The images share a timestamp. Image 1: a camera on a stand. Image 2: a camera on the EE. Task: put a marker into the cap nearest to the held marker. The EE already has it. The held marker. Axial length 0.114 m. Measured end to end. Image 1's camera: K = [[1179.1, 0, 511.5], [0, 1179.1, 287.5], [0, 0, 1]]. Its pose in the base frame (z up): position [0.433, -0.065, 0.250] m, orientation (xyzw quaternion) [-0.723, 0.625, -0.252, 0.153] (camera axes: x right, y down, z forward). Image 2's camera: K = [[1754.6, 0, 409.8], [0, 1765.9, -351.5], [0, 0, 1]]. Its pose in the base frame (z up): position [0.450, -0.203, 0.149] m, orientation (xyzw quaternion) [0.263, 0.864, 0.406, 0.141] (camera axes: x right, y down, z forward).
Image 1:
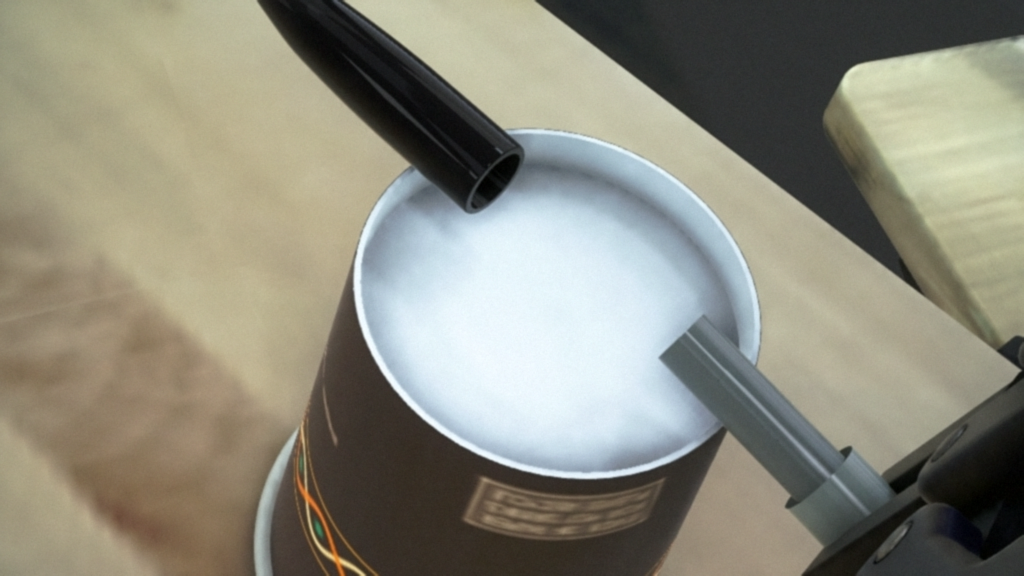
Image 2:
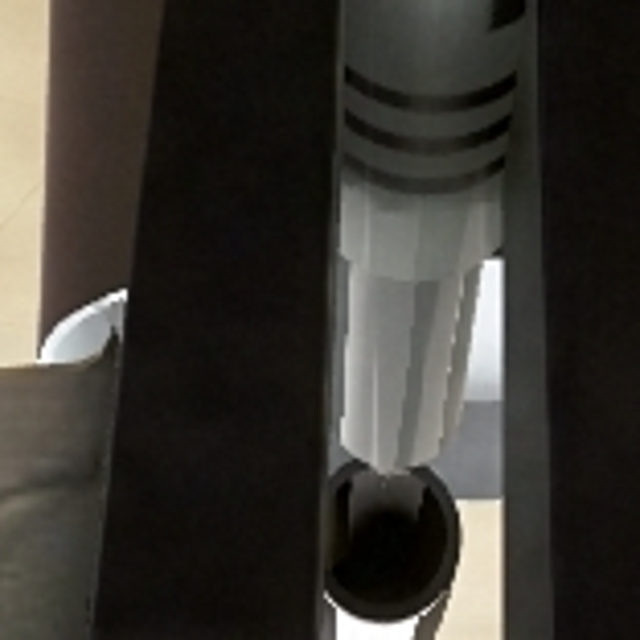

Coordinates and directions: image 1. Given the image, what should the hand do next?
Tilt the marker's back end 5° up in the image and 7° closer to the camera, pivoting on its leading end. Move the marker 0.7 mm down in the image. Then push it straight in.
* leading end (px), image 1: (680, 336)
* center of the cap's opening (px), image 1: (495, 181)
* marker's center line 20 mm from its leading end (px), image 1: (783, 440)
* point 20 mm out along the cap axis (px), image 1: (595, 268)
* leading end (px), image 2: (394, 401)
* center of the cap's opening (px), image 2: (384, 533)
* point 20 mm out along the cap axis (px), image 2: (394, 463)
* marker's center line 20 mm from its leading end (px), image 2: (408, 241)
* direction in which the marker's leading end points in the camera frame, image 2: [-0.05, 0.75, 0.66]
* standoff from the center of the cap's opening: 35.4 mm
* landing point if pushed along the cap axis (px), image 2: (375, 536)
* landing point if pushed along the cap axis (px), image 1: (499, 178)
